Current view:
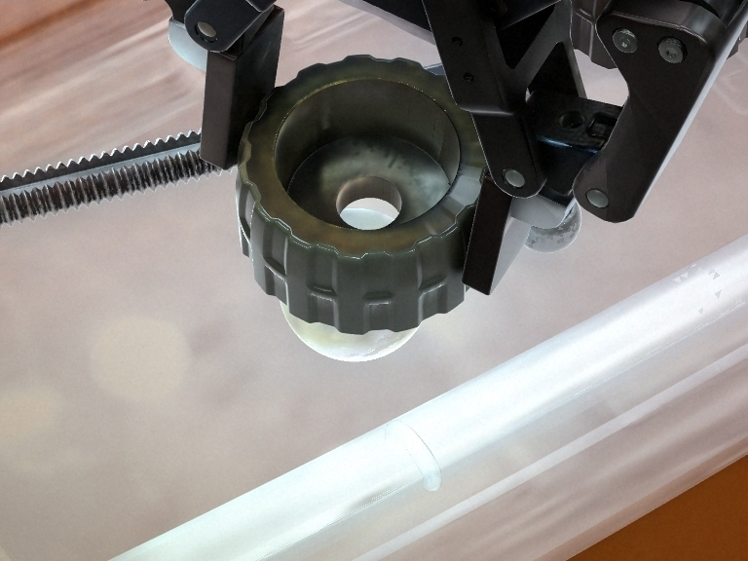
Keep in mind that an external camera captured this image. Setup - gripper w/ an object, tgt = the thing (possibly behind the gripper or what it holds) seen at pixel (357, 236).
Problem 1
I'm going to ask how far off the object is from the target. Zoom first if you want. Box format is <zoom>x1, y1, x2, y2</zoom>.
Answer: <zoom>120, 20, 530, 430</zoom>
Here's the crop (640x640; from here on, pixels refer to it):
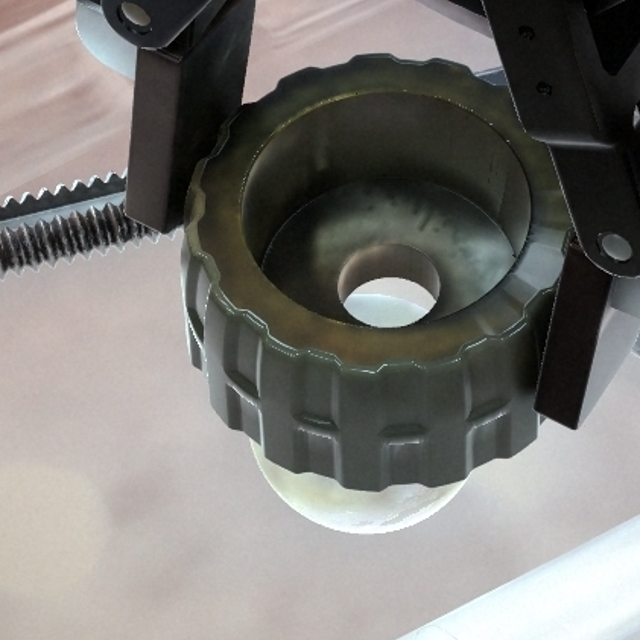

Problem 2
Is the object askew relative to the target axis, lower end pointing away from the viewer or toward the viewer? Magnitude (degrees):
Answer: Away, 6 degrees

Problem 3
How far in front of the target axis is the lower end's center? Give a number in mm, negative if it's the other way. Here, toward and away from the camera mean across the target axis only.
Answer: -1

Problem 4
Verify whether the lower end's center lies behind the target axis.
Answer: Yes

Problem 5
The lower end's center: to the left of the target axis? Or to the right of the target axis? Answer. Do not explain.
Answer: Right

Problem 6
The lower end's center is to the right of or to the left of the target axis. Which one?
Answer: Right

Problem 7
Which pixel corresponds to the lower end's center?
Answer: x=390, y=322

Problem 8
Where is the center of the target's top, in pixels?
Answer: x=371, y=338

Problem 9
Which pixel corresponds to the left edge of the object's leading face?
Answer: x=187, y=317

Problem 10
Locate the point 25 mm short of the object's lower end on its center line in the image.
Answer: x=386, y=224

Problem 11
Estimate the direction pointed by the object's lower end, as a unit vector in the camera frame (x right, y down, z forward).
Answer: [0.02, 0.54, 0.84]

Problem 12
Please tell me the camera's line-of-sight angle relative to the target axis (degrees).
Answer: 40 degrees

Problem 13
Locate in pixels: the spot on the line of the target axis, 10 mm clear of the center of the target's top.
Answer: x=373, y=295

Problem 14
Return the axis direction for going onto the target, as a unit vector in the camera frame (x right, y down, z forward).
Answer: [-0.04, 0.62, 0.78]

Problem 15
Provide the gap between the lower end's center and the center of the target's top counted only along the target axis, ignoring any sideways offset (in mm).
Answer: 3 mm

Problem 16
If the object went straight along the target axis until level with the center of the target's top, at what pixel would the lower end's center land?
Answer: x=389, y=336
